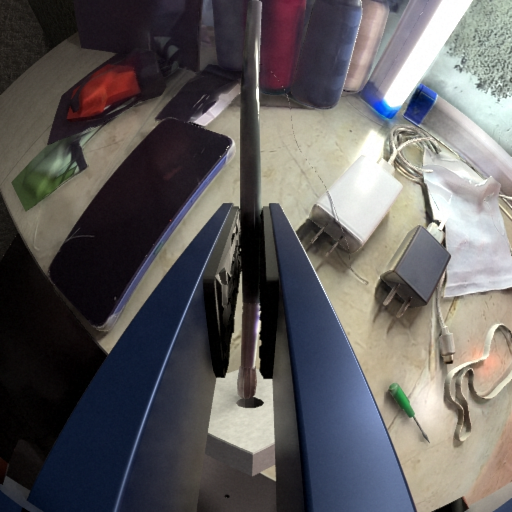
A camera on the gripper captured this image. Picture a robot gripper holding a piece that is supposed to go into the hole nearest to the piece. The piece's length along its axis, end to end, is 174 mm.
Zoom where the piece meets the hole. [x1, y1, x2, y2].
[210, 330, 310, 430]
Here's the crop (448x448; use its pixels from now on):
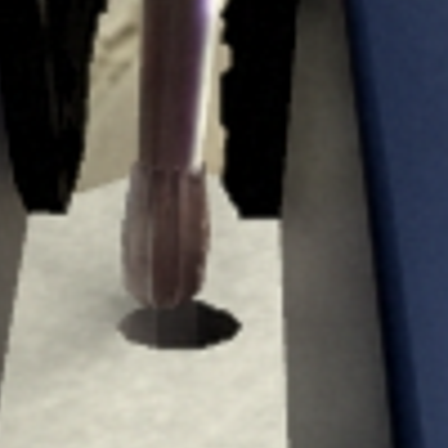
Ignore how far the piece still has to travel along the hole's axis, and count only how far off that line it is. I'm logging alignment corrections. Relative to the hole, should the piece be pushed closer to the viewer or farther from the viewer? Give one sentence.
It should be pushed closer to the viewer.
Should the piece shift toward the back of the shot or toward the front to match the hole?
Toward the front
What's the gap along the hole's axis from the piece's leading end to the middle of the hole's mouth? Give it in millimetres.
1.0 mm
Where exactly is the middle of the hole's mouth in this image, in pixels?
(179, 324)
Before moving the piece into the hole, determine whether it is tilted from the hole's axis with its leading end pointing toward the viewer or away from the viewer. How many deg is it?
toward, 3.5°
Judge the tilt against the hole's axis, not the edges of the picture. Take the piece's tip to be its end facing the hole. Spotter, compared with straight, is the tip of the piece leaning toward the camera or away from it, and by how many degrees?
Toward the camera, 3.5°
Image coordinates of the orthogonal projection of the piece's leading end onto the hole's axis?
(179, 317)
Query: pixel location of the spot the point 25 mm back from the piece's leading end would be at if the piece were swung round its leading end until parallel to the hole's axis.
(163, 94)
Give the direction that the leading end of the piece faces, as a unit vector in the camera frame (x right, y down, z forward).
[-0.02, 0.99, 0.15]
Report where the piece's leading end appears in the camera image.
(163, 302)
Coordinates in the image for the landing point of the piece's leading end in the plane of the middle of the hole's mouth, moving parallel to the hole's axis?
(163, 309)
